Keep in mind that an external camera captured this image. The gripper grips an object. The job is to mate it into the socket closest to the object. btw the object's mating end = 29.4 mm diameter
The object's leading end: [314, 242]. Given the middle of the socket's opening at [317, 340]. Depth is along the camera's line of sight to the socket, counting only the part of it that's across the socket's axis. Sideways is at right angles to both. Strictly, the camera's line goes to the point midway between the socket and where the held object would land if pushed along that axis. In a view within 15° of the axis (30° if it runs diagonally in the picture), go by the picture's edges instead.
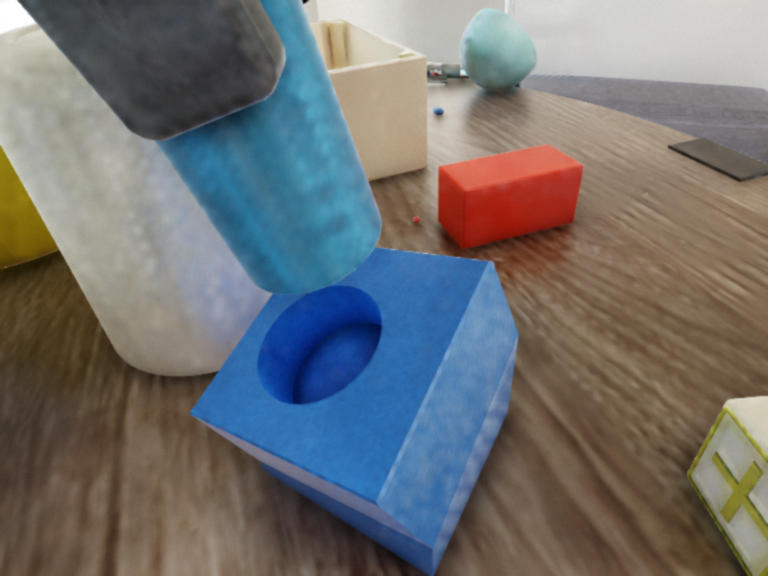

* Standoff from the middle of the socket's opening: 23.0 mm
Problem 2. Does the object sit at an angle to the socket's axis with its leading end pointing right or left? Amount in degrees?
6° left
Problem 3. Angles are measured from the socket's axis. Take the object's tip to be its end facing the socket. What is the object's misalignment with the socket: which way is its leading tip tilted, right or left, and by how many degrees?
Left, 6 degrees
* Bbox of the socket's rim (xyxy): [257, 285, 381, 404]
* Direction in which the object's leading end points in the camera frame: [0.28, 0.66, 0.70]
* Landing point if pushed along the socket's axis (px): [360, 307]
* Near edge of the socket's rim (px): [348, 384]
